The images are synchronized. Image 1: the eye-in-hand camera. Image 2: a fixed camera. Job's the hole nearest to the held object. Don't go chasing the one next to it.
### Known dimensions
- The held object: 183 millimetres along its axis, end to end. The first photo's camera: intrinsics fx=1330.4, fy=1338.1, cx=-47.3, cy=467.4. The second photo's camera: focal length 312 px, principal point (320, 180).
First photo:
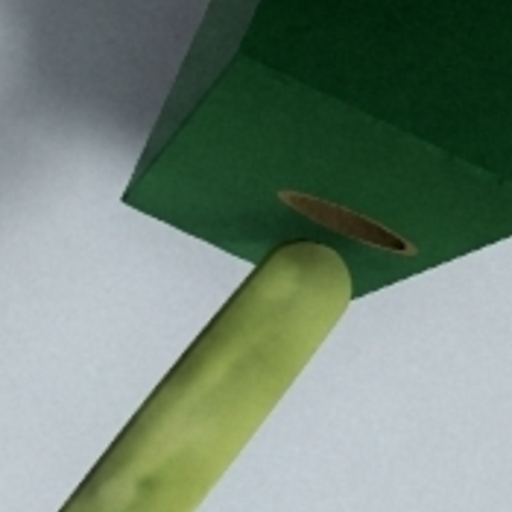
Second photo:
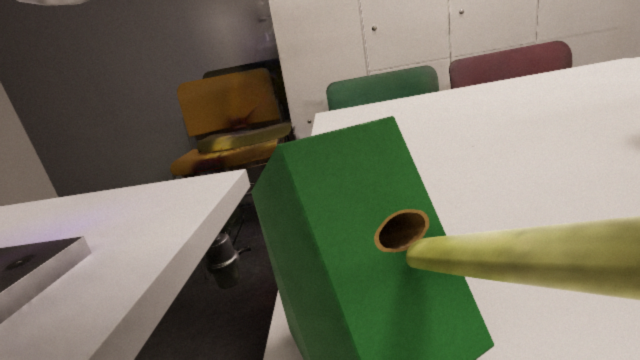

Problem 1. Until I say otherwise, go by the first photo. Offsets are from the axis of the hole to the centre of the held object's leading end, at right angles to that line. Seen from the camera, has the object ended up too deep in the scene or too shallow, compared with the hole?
Too deep
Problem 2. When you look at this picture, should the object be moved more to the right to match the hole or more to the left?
right
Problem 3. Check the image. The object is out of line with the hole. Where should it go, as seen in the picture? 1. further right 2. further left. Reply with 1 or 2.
1
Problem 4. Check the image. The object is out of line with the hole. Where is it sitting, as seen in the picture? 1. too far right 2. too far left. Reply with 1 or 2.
2
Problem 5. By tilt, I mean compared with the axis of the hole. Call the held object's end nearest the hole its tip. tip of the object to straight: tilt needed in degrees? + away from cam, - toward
-5°
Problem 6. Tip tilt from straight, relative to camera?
5° away from the camera.
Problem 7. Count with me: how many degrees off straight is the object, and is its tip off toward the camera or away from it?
5 degrees, away from the camera.
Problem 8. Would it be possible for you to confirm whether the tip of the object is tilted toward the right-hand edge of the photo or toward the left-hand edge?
It is tilted toward the right-hand edge.
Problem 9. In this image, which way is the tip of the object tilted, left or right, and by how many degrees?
Right, 13 degrees
